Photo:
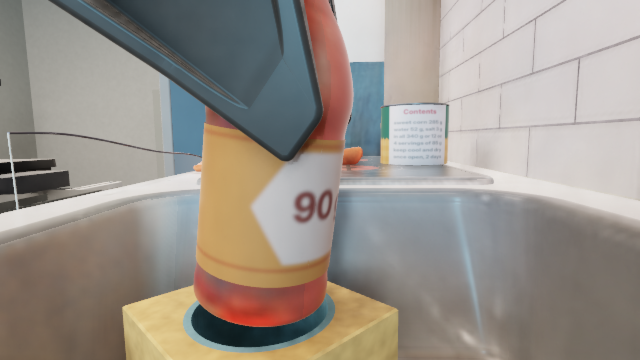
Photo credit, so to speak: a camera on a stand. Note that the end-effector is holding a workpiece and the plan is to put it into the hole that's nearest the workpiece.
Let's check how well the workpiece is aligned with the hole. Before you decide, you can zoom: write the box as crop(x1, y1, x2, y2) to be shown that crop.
crop(50, 80, 330, 360)
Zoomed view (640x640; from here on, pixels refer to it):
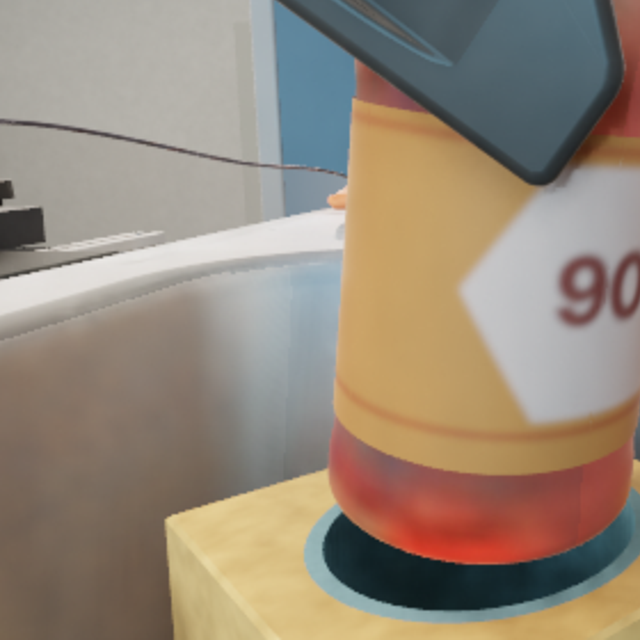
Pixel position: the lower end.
(482,486)
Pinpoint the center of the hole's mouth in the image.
(483,522)
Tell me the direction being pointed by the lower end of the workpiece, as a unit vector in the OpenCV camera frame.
[-0.12, 0.98, 0.17]
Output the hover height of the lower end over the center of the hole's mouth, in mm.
4
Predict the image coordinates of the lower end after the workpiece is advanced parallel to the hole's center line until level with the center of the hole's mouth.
(483,522)
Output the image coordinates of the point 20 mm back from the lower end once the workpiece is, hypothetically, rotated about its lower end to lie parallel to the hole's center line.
(476,316)
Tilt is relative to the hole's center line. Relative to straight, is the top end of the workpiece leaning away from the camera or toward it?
It leans 4.7 degrees toward the camera.
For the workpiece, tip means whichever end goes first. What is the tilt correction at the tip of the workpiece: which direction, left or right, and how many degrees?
Right, 6.8°
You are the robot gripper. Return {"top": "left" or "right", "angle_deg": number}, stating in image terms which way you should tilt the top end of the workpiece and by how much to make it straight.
{"top": "left", "angle_deg": 6.8}
